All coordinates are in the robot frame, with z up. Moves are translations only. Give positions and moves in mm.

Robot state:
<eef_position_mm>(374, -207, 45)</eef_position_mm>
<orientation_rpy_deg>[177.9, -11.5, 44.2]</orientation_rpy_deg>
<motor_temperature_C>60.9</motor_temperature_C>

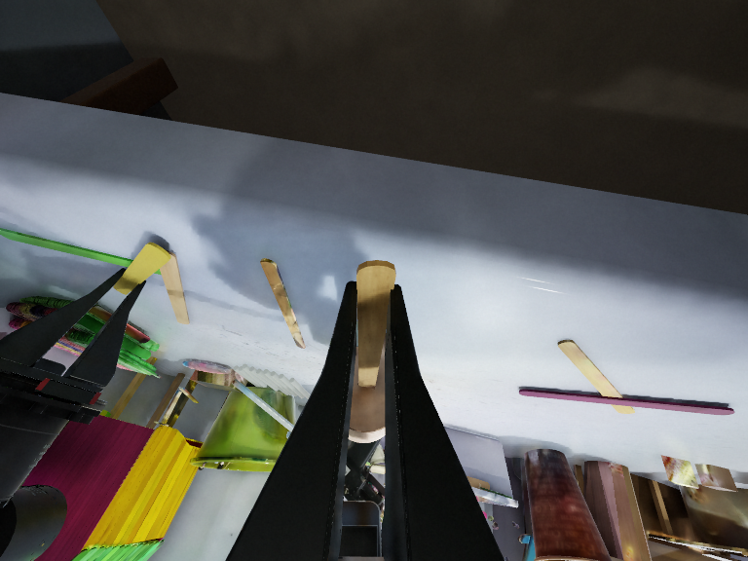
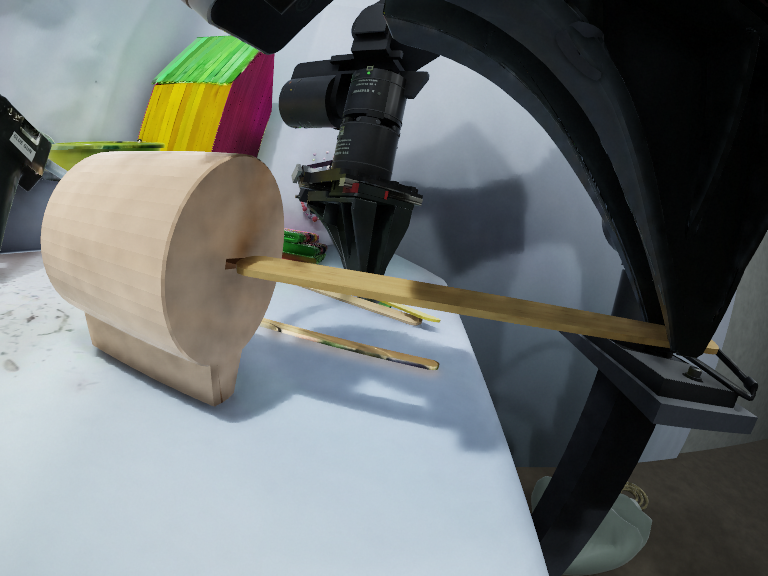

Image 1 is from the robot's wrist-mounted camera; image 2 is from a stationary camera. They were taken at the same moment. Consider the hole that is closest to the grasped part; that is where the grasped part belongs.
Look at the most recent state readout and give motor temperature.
60.9 C
